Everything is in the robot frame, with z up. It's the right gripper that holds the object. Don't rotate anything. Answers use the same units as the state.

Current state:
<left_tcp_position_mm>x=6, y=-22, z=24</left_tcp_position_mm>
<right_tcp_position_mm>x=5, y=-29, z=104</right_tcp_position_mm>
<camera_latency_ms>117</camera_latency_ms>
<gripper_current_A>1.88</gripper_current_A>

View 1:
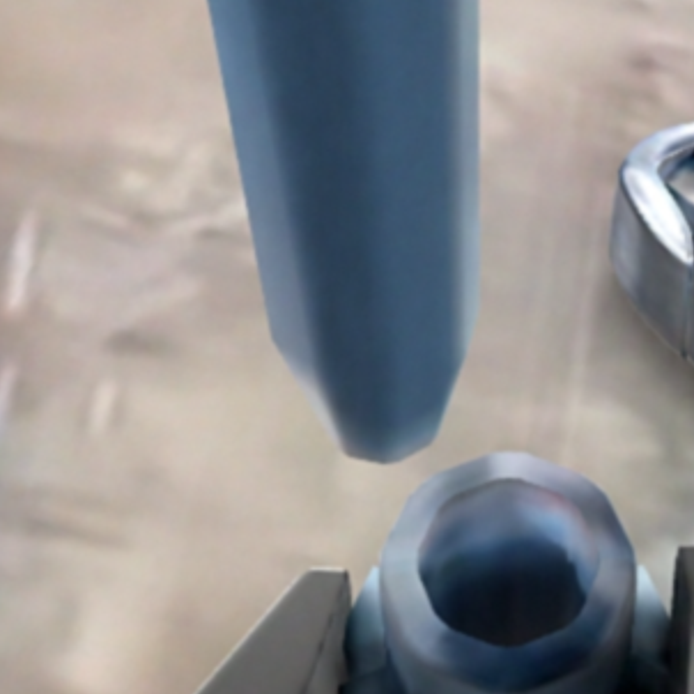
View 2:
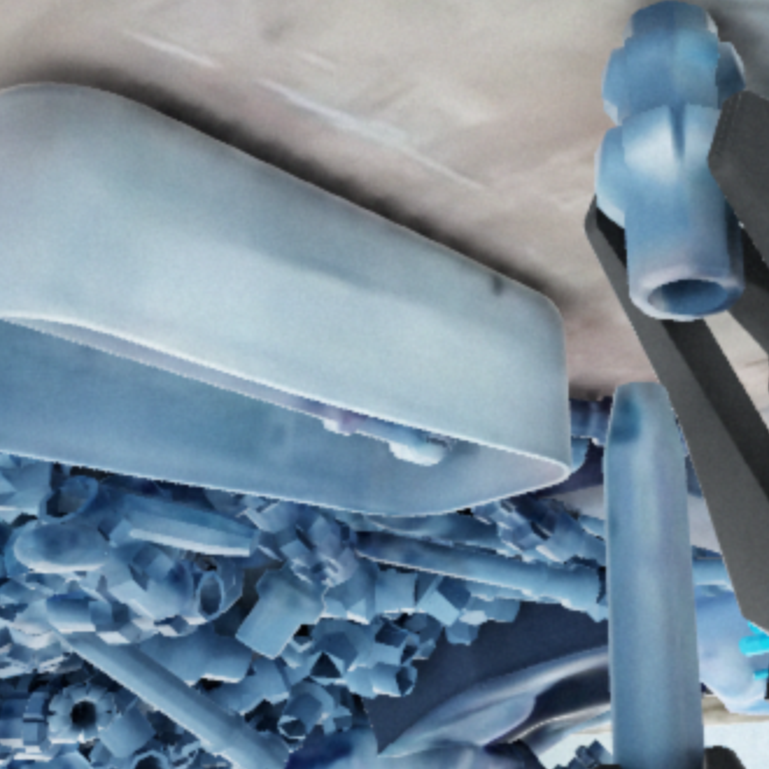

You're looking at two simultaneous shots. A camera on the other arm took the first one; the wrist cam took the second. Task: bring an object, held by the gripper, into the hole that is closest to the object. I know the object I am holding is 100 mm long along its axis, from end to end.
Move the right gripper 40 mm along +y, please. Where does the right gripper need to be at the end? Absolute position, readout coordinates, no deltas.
x=5, y=11, z=104
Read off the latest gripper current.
1.88 A
